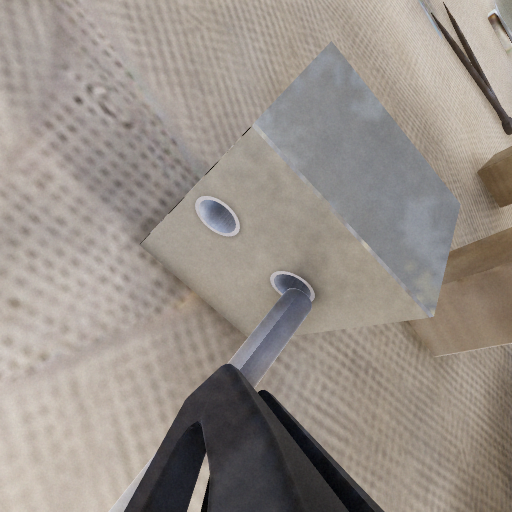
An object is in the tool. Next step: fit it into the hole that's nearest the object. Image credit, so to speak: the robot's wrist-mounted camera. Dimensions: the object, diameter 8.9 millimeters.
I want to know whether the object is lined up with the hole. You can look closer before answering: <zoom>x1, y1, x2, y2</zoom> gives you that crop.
<zoom>220, 250, 360, 390</zoom>
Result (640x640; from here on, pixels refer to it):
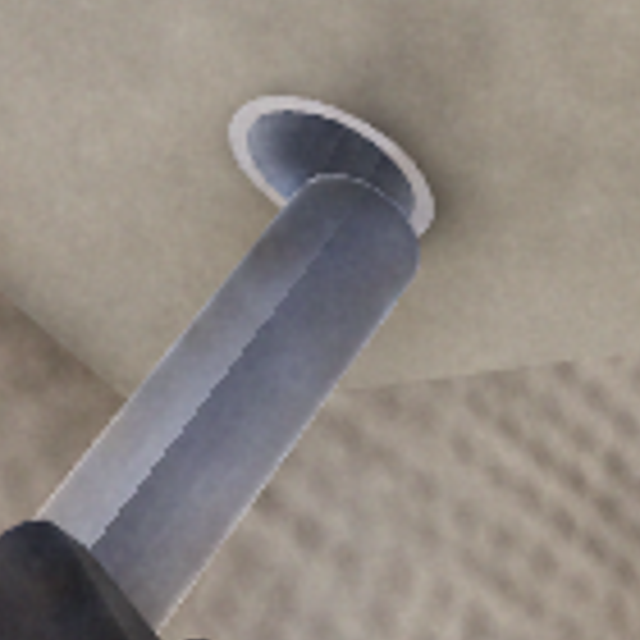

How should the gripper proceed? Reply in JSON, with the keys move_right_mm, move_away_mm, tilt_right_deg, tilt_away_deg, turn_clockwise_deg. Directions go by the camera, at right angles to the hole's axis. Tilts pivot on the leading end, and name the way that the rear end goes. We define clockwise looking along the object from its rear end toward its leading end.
{"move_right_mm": -3.5, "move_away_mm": -0.4, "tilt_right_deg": 9, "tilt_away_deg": -1, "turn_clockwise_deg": 0}
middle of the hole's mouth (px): (329, 173)
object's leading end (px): (370, 214)
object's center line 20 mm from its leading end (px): (183, 459)
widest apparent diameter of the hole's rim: 185 px
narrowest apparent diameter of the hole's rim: 96 px
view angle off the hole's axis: 58°
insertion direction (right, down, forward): [0.46, -0.70, 0.54]
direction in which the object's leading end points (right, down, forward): [0.59, -0.64, 0.49]
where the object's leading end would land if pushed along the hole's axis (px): (376, 202)
